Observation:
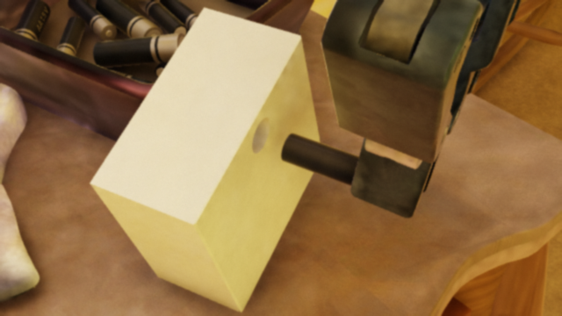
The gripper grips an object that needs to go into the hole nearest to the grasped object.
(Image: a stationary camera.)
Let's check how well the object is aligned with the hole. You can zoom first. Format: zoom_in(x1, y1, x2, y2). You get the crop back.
zoom_in(240, 50, 400, 210)
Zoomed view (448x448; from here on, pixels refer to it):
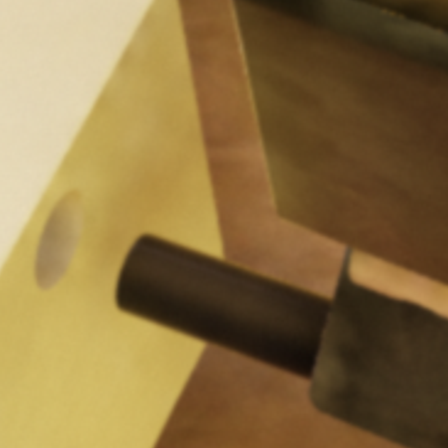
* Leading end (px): x=130, y=270
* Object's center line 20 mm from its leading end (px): x=282, y=325
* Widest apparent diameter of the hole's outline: 105 px
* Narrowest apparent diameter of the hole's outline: 38 px
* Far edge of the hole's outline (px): x=77, y=246
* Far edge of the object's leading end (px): x=142, y=274
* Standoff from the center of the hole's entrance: 0.8 cm
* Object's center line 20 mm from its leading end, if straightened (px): x=281, y=323
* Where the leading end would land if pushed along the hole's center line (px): x=74, y=251
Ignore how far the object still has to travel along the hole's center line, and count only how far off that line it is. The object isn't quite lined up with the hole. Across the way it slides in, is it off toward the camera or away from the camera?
away
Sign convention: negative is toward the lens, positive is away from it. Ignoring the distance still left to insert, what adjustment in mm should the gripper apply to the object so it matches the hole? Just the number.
-6
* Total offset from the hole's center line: 0.6 cm
